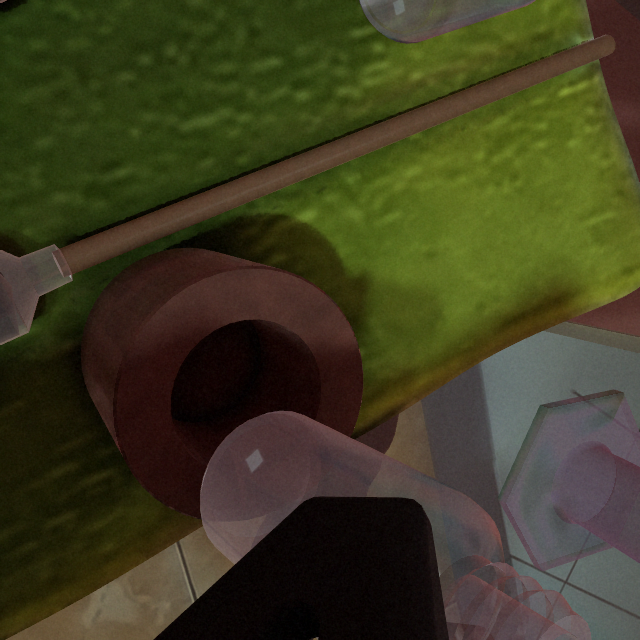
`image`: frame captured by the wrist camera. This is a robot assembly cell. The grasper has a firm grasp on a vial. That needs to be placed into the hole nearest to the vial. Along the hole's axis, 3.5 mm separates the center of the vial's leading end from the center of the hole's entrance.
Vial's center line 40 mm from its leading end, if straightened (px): [404, 626]

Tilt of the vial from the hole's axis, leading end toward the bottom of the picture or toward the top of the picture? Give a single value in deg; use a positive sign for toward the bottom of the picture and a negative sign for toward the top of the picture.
-1

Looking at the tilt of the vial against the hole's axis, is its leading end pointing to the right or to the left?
Left

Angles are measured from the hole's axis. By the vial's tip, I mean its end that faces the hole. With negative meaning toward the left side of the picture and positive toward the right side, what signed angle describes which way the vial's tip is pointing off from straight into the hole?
-11°
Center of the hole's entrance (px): [249, 397]

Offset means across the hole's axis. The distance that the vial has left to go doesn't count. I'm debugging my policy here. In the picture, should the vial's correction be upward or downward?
Upward
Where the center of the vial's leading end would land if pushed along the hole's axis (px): [254, 472]
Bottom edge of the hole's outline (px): [251, 473]
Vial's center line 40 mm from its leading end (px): [459, 612]

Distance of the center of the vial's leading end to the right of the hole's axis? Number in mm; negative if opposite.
0.5
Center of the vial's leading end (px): [262, 480]
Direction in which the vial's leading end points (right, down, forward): [-0.59, -0.17, 0.79]
